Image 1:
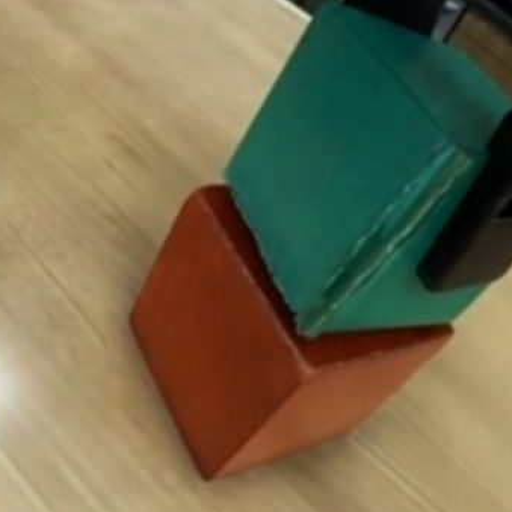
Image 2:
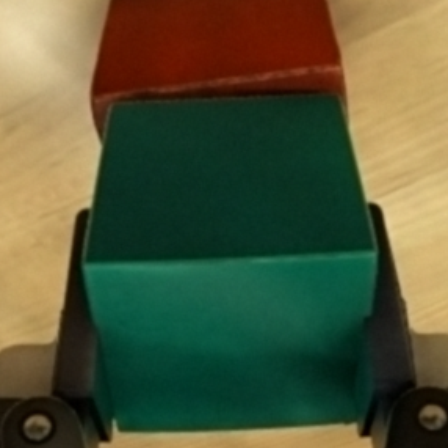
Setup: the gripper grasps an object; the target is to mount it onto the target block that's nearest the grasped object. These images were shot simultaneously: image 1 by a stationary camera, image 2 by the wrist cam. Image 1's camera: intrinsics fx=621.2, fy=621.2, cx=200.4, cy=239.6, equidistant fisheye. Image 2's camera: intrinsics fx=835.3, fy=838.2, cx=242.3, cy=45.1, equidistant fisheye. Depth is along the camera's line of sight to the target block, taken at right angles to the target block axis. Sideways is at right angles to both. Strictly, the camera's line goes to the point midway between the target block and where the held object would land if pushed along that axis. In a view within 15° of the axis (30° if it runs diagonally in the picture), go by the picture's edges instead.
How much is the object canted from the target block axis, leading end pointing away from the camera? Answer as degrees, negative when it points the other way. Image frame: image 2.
1.5

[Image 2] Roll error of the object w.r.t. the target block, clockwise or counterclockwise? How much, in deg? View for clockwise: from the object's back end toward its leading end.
clockwise, 6.3 degrees

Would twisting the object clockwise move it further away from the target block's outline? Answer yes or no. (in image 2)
Yes

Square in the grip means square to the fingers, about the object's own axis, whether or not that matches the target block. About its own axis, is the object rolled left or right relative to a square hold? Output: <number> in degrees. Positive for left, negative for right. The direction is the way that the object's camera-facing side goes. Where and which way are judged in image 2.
1.6

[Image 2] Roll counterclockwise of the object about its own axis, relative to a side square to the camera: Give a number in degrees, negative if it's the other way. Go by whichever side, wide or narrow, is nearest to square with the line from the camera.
1.1

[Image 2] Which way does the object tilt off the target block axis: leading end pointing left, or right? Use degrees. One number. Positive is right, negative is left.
-0.3
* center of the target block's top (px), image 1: [333, 259]
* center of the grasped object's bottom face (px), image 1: [338, 250]
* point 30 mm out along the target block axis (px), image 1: [406, 156]
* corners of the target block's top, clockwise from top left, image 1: [190, 182], [348, 181], [461, 331], [307, 377]
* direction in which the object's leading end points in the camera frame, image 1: [-0.39, 0.68, 0.62]
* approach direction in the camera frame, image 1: [-0.37, 0.68, 0.63]
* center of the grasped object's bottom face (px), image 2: [230, 189]
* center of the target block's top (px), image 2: [232, 182]
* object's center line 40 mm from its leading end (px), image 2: [234, 338]
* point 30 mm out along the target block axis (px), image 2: [235, 289]
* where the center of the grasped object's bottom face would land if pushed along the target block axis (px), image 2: [230, 181]
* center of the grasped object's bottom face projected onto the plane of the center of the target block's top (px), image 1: [333, 258]
